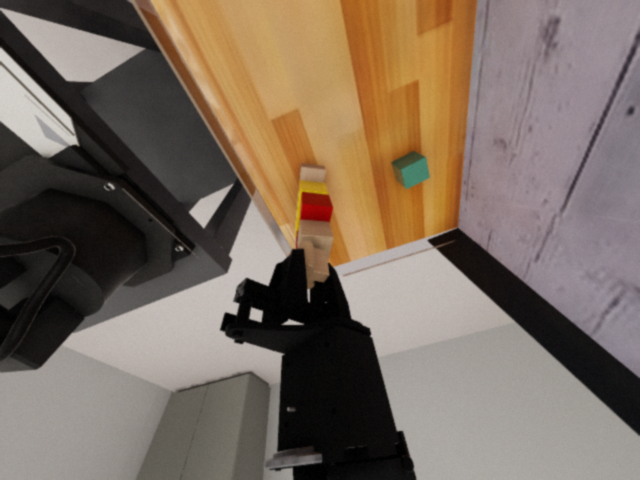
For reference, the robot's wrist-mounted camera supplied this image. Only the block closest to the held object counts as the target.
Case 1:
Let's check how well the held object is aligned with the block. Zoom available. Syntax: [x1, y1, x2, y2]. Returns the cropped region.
[260, 210, 360, 310]
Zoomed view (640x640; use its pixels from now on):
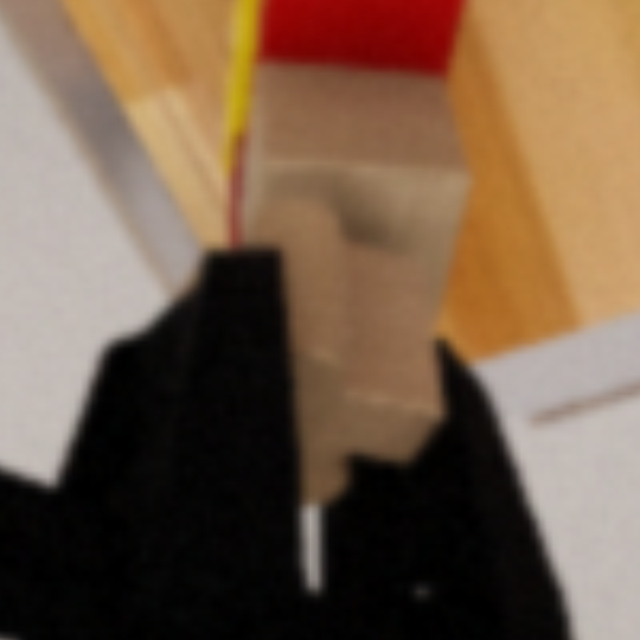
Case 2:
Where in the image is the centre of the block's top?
(354, 254)
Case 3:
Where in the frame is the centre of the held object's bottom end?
(298, 280)
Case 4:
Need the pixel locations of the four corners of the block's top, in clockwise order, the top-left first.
(261, 163), (474, 179), (436, 335), (241, 324)
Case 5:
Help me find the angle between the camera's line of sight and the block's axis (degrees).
39
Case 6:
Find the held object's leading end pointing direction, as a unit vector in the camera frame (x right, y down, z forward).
[-0.07, -0.69, 0.72]
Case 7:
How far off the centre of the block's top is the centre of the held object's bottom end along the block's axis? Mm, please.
7.9 mm
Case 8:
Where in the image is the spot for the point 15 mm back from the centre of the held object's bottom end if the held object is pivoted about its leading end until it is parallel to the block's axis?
(303, 356)
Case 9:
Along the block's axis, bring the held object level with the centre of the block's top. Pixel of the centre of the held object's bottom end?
(295, 244)
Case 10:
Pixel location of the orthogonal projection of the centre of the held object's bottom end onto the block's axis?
(358, 290)
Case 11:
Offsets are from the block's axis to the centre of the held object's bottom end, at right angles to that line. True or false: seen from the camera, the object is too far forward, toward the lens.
True
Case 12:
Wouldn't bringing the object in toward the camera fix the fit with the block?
No
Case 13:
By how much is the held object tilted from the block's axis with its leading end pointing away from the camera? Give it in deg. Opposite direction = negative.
-8
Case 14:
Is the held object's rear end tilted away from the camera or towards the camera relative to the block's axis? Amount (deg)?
8 deg away
